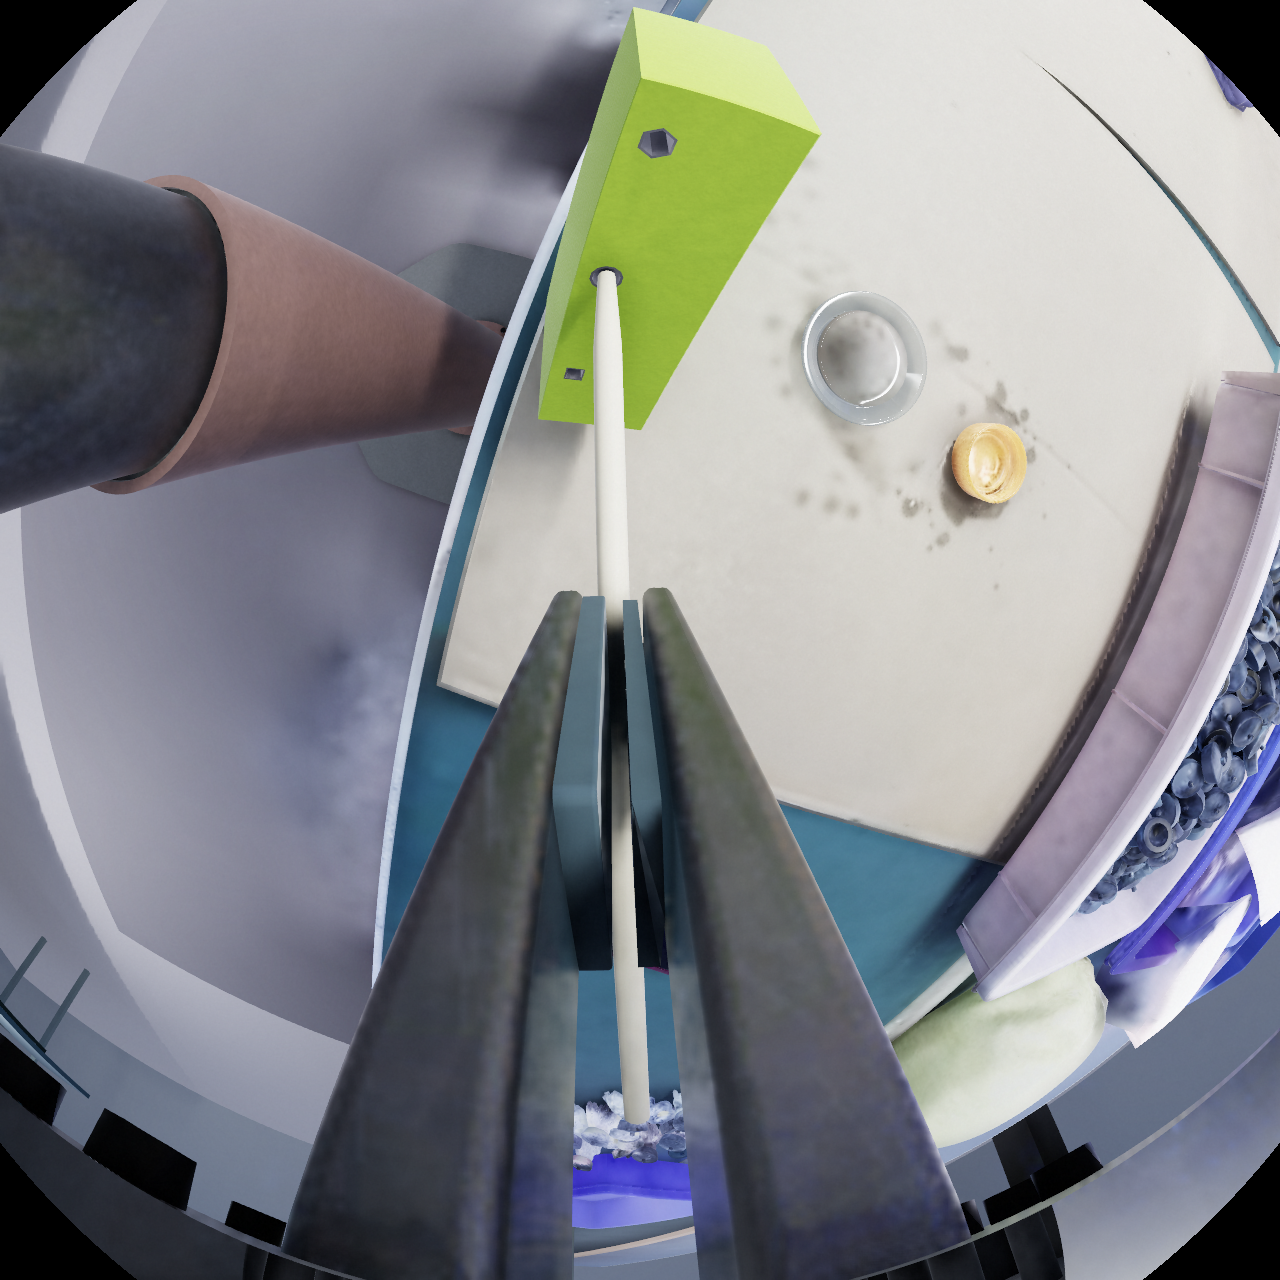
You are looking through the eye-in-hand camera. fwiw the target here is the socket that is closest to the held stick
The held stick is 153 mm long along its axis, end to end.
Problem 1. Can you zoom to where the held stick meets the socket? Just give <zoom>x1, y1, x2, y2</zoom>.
<zoom>530, 230, 730, 430</zoom>
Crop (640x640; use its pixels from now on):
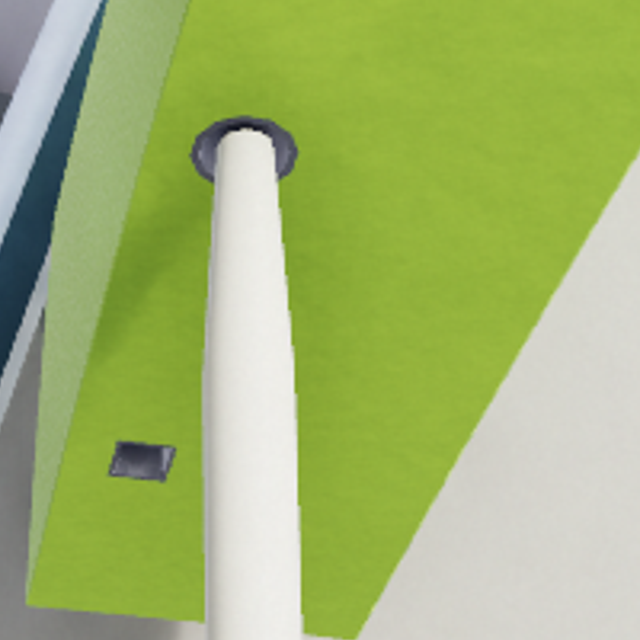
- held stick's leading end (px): (245, 143)
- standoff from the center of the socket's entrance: 3.5 mm
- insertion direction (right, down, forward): [-0.03, -0.98, 0.20]
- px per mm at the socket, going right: 16.3
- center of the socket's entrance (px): (244, 154)
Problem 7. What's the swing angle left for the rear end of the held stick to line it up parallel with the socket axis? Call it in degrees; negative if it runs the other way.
1
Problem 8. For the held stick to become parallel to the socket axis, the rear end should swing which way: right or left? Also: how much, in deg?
1° left
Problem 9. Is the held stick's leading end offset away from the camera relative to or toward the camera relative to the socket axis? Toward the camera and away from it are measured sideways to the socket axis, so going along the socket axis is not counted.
toward
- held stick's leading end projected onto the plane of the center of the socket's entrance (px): (245, 107)
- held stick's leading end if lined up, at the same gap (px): (244, 190)
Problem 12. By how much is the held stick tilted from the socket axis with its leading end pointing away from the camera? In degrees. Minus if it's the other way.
-5
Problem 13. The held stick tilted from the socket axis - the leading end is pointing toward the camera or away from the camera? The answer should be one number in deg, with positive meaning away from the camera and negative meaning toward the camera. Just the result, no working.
-5
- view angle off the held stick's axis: 46°
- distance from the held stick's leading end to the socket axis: 4.1 mm
